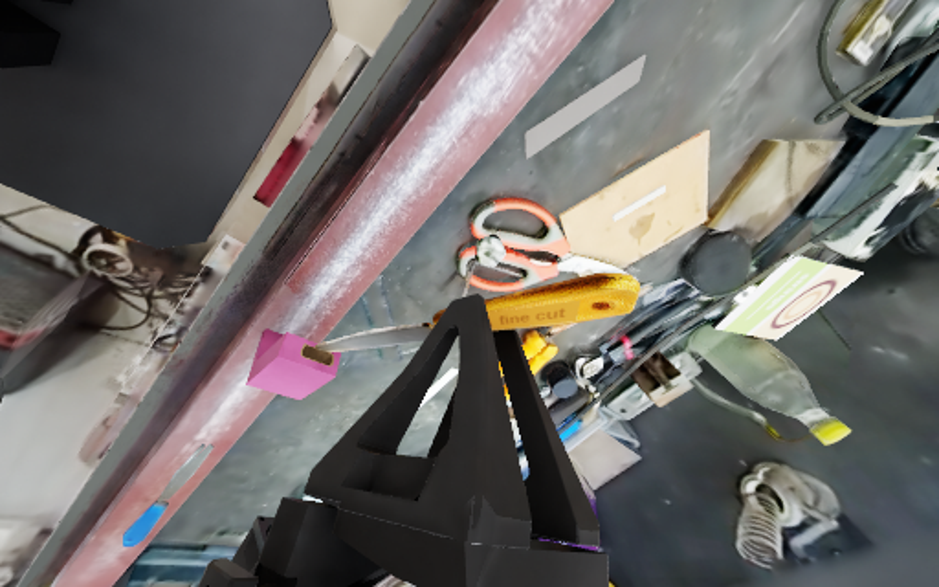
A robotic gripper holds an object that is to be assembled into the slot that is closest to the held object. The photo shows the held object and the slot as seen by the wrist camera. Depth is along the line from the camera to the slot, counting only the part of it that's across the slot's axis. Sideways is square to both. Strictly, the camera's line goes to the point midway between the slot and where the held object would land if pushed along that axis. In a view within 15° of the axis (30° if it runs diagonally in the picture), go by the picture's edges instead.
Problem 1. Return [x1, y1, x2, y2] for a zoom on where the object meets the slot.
[240, 230, 430, 420]
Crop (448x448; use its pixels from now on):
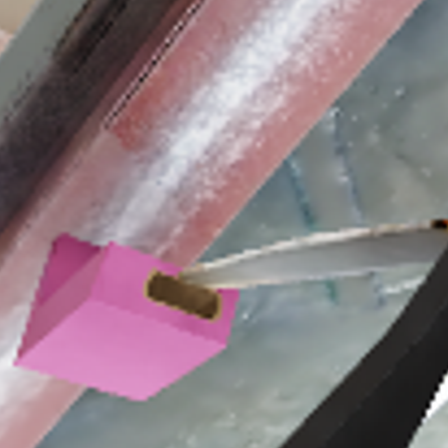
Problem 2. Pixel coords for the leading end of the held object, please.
(186, 280)
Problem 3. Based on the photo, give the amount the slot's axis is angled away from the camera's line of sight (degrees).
34°
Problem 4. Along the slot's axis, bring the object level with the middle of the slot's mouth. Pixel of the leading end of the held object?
(181, 284)
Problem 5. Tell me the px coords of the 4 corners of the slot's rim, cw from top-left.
(153, 270), (221, 296), (214, 321), (144, 296)
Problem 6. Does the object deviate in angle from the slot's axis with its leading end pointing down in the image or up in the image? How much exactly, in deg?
up, 14°
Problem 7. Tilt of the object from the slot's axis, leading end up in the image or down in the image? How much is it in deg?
up, 14°
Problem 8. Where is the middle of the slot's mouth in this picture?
(184, 296)
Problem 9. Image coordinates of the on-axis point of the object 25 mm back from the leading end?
(236, 272)
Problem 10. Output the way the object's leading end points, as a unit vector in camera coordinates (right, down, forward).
[-0.77, 0.18, 0.61]
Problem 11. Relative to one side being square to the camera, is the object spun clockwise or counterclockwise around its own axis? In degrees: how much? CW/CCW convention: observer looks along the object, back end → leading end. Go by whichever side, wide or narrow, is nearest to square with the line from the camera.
clockwise, 33°
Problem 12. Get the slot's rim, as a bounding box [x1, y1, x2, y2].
[144, 270, 221, 321]
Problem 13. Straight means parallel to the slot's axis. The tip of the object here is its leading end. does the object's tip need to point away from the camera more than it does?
no
